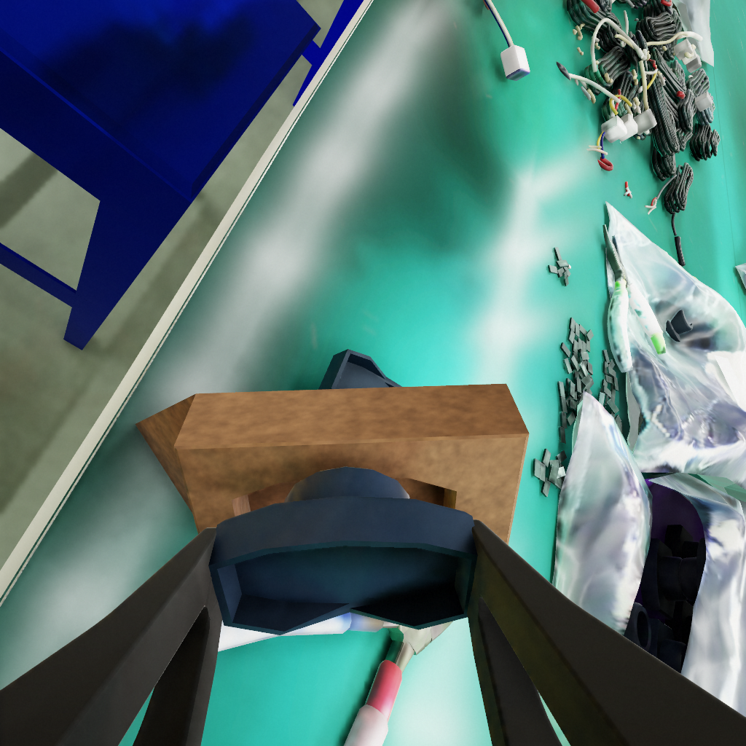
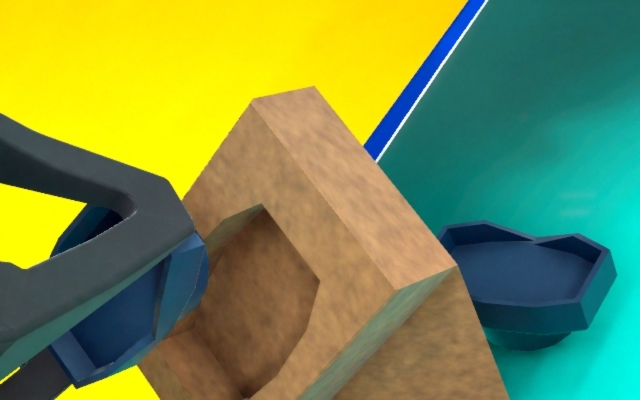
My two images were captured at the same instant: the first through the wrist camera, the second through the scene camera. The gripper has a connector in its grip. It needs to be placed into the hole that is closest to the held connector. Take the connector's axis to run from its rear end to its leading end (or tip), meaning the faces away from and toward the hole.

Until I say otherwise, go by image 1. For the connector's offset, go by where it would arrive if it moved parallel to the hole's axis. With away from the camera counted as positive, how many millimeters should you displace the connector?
17 mm
